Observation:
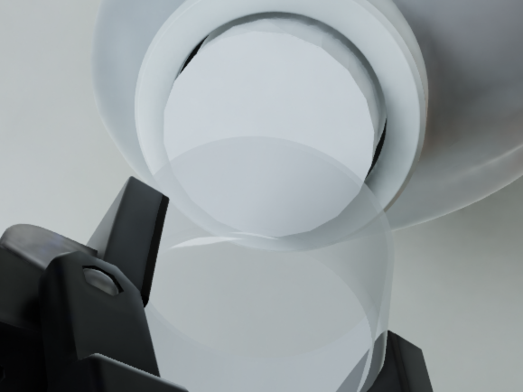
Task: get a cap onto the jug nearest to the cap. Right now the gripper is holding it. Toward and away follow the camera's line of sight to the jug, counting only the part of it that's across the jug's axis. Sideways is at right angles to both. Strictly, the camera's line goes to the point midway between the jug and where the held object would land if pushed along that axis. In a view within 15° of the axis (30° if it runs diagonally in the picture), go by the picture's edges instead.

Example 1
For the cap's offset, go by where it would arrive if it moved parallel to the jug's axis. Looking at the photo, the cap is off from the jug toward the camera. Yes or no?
No
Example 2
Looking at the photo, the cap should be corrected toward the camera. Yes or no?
Yes
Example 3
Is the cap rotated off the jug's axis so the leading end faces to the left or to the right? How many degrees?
8° left
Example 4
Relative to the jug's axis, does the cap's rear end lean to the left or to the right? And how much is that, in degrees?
8° right
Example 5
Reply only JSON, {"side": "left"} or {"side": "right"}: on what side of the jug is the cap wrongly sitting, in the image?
{"side": "right"}
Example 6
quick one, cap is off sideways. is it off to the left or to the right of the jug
to the right
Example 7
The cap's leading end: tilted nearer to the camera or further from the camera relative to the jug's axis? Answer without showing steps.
nearer
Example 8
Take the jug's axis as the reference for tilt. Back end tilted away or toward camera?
away
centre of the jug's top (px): [267, 138]
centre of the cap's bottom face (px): [258, 255]
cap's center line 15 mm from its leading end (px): [247, 307]
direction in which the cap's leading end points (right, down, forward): [0.09, -0.55, 0.83]
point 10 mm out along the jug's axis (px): [257, 154]
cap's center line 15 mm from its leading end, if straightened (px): [241, 292]
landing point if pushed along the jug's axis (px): [285, 198]
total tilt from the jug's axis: 11°
